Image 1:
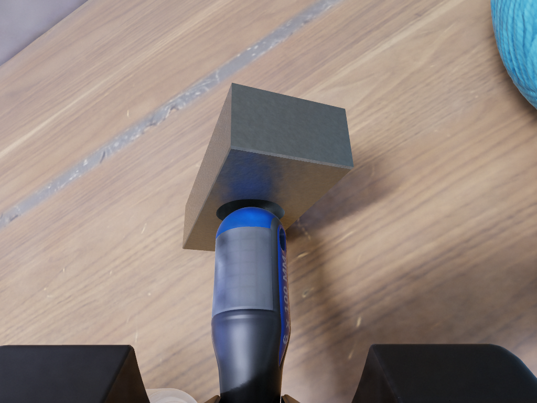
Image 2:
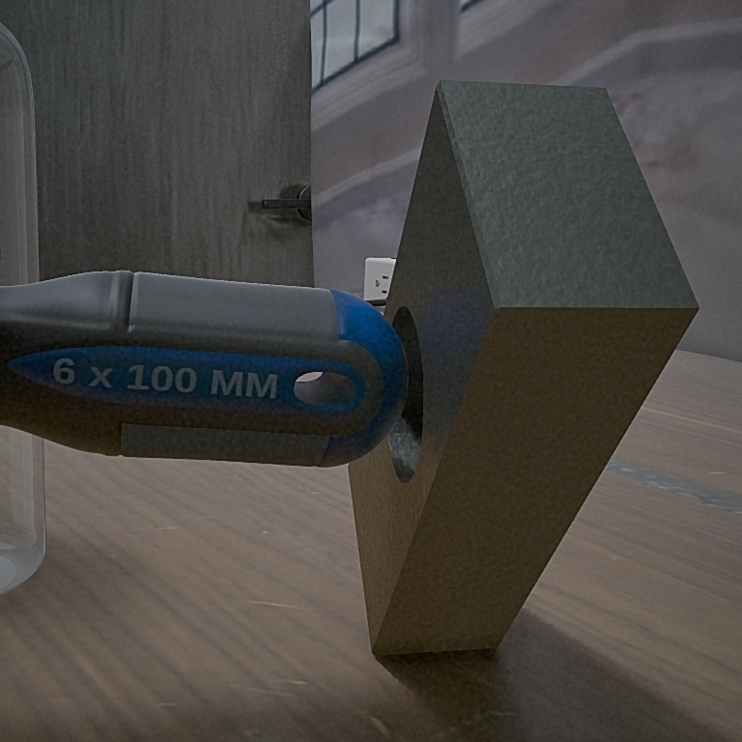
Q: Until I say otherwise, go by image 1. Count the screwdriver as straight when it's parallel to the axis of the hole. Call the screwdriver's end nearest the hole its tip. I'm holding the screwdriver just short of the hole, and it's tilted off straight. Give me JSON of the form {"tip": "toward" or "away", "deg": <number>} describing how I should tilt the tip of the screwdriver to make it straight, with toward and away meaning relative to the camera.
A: {"tip": "toward", "deg": 5}
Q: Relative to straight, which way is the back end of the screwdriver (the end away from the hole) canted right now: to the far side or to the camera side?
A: Camera side
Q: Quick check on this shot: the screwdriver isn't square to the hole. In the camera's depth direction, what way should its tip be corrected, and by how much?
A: Toward the camera, 5°
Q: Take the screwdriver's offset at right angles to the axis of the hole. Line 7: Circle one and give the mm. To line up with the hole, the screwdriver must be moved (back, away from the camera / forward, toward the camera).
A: Back, away from the camera, 2.8 mm
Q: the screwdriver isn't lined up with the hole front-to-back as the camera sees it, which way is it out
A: forward, toward the camera
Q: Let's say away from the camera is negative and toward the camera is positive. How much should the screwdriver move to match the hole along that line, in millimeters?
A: -2.8 mm
